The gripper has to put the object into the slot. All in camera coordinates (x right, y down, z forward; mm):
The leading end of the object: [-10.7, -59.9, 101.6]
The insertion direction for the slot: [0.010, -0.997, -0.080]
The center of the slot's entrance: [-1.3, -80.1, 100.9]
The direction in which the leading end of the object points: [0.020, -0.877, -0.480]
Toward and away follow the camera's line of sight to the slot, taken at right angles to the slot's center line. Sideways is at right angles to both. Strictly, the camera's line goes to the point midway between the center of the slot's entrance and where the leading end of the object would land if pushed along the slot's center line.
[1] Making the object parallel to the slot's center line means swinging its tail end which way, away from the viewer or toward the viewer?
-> toward

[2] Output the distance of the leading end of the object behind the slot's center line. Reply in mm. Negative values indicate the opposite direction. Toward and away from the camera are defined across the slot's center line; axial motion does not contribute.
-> -0.3

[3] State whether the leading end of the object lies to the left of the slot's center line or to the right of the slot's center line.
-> left
